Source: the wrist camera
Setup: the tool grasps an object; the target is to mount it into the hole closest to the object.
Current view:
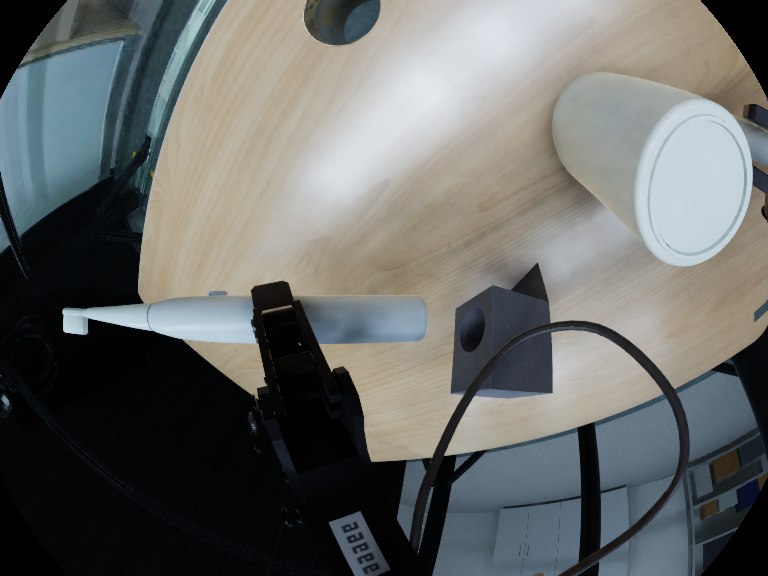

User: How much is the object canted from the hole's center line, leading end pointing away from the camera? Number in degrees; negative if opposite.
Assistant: 0.0
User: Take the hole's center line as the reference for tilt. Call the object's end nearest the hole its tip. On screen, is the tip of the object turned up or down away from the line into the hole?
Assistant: up
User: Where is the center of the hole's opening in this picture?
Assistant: (471, 329)
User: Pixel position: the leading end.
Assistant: (420, 318)
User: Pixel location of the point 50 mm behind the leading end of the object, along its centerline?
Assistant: (323, 319)
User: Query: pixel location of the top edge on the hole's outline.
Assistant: (476, 306)
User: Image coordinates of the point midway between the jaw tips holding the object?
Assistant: (273, 308)
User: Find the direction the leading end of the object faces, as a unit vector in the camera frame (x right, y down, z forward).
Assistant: [0.98, 0.00, 0.22]
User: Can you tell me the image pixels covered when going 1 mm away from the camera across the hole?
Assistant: 0.9
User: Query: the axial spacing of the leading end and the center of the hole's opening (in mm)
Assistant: 33.0 mm
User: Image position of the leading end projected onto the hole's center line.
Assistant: (419, 318)
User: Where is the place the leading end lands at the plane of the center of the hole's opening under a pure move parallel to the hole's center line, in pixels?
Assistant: (472, 329)
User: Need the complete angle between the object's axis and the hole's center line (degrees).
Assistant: 13.1°
